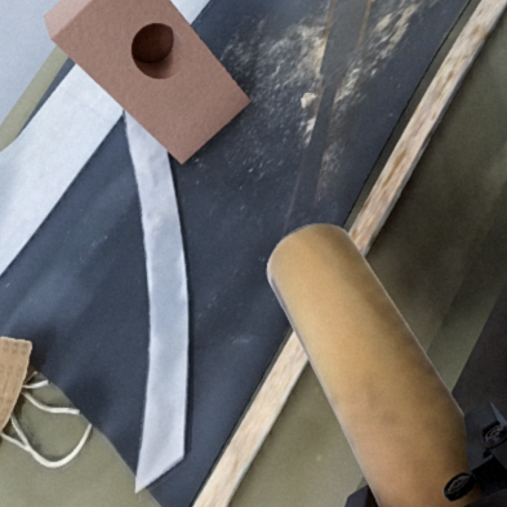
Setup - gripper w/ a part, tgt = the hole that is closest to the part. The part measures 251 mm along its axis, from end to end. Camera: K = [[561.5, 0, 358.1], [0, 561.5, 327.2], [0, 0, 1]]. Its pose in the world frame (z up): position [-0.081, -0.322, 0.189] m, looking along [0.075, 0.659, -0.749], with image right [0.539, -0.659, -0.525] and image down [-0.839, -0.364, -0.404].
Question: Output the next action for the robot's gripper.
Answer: Tilt the part's back end 2 deg right and 8 deg toward the top of the picture, pivoting on its leading end. Then guide it straight in.
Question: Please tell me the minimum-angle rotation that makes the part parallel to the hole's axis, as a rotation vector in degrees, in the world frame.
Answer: [-5, 2, 7]
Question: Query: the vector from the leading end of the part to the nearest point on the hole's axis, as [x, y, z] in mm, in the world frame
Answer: [0.4, -0.1, -0.1]
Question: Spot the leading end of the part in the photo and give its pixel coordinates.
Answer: [306, 252]
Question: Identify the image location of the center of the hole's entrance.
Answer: [159, 51]
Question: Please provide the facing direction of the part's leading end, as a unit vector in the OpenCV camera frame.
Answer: [-0.41, -0.72, 0.55]
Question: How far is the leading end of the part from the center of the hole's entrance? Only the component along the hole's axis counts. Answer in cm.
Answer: 23.57 cm
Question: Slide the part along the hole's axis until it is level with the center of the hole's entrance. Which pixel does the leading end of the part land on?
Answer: [158, 52]
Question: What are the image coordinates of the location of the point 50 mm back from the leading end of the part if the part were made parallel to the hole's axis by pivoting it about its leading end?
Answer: [373, 343]
